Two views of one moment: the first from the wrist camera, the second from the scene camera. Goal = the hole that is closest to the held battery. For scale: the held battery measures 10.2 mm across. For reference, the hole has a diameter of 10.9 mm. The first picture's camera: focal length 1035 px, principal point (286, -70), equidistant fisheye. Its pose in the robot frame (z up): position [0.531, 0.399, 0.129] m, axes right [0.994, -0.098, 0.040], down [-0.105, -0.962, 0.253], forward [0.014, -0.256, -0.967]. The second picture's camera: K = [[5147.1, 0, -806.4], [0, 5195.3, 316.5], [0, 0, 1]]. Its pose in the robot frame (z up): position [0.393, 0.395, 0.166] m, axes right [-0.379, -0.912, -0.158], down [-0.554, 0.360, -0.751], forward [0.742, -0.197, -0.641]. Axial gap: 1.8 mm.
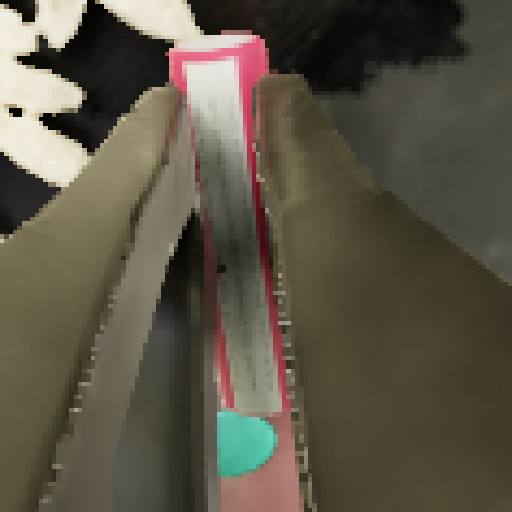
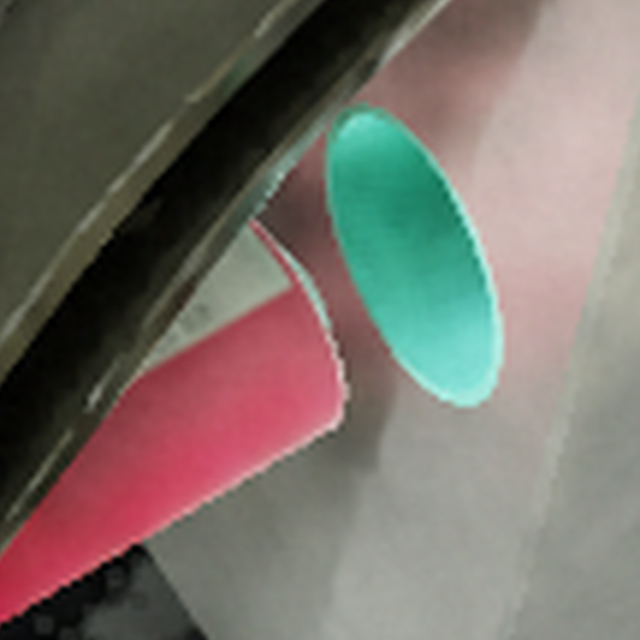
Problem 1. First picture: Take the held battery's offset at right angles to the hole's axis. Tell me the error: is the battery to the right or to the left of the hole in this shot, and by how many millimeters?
To the right, 5.2 millimeters
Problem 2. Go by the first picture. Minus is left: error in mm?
5.2 mm
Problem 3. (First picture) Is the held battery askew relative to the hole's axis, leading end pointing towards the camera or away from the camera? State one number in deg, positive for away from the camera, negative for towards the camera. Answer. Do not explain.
-10
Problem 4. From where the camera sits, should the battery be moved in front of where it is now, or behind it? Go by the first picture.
in front
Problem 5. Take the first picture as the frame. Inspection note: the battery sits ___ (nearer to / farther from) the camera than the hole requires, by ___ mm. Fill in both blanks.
Farther from, 3.8 mm
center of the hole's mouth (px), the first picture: (227, 443)
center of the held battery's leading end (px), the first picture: (266, 404)
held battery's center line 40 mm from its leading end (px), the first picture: (220, 80)
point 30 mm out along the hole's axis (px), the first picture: (189, 228)
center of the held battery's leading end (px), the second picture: (300, 288)
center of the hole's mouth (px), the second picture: (411, 255)
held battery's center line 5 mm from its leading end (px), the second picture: (189, 353)
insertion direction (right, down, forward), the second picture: [0.91, -0.36, 0.20]
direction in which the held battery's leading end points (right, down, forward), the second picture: [0.87, -0.49, 0.09]
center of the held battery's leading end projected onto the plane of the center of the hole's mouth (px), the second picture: (342, 271)
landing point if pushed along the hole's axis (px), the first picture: (268, 416)
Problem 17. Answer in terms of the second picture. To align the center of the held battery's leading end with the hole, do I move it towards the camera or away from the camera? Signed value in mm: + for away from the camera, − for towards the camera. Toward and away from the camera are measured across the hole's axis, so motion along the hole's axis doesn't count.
-6.4
